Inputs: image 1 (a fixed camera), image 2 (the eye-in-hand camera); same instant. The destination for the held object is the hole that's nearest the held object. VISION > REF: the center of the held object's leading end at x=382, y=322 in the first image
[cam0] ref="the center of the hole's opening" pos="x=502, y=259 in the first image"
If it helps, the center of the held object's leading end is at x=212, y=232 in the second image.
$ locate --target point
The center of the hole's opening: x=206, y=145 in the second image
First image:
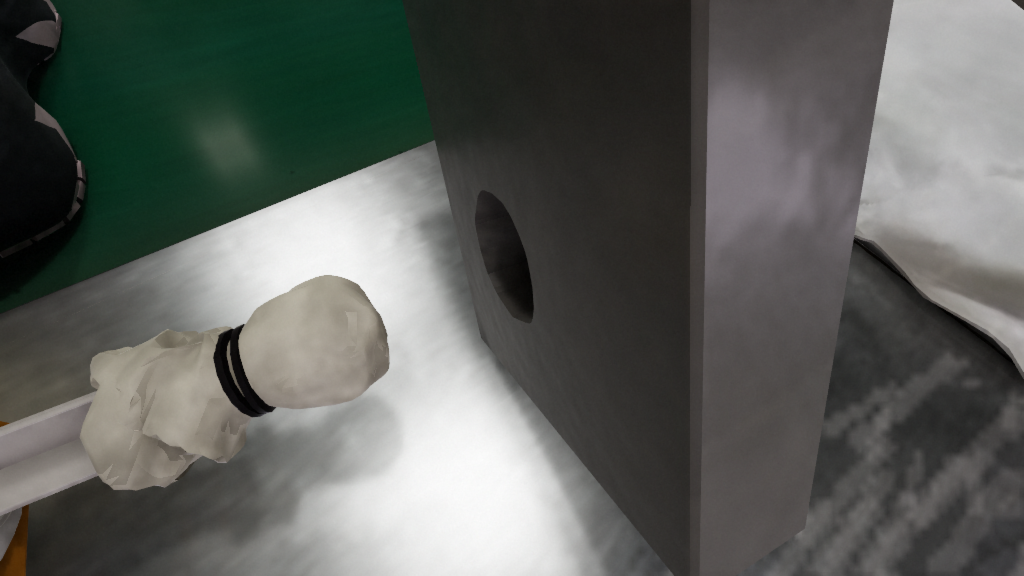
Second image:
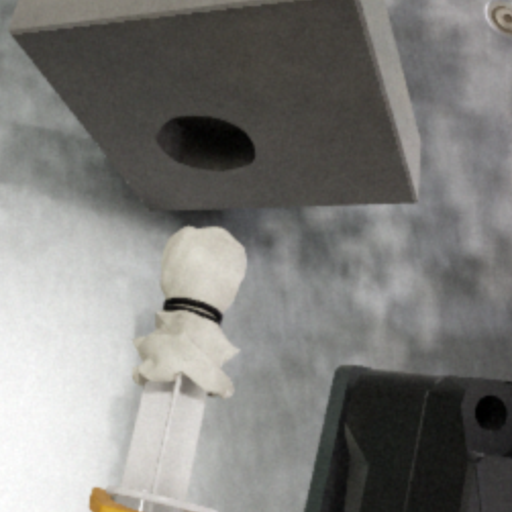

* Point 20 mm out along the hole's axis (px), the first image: x=394, y=294
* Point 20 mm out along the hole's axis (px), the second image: x=193, y=216
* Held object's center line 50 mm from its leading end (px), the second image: x=163, y=452
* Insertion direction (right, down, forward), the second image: [0.16, -0.84, 0.51]
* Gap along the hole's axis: 23 mm
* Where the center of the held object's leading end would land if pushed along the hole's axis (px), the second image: x=227, y=148
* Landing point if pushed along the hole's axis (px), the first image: x=514, y=276
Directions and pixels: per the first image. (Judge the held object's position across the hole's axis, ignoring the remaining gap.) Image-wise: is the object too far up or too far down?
Too far down
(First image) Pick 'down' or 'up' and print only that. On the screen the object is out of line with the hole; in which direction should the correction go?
up
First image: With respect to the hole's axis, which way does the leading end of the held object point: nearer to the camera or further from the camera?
Nearer
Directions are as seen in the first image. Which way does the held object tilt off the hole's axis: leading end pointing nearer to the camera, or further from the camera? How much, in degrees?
Nearer, 6.9°
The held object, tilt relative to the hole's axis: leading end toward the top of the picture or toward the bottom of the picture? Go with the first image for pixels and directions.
Up
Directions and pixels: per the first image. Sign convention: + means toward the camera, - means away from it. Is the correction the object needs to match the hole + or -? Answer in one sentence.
The correction is -.
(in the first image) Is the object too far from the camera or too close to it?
Too close to the camera, by 4 mm.
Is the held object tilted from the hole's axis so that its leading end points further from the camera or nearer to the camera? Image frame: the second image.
Nearer
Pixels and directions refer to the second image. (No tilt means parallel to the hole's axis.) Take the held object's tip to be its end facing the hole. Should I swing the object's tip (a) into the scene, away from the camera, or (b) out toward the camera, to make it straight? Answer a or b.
a
